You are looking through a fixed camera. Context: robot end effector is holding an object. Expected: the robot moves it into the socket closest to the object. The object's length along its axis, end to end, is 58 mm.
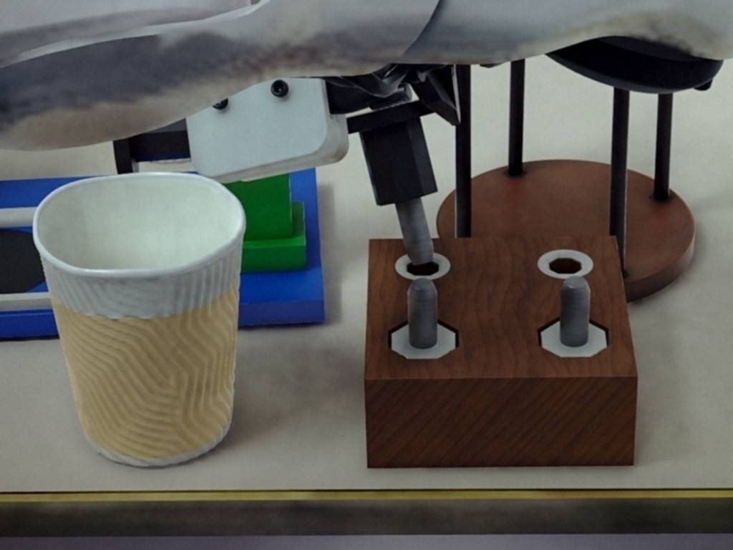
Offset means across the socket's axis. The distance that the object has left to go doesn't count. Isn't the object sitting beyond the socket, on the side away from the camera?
No

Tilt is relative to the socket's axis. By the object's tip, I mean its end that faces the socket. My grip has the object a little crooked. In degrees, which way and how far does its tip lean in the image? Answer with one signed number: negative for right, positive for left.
-13°

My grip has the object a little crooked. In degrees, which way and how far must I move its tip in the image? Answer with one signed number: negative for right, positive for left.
13°

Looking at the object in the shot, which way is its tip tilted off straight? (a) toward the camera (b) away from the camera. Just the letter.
a

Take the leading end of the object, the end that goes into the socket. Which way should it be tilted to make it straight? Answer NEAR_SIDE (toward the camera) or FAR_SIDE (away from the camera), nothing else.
FAR_SIDE
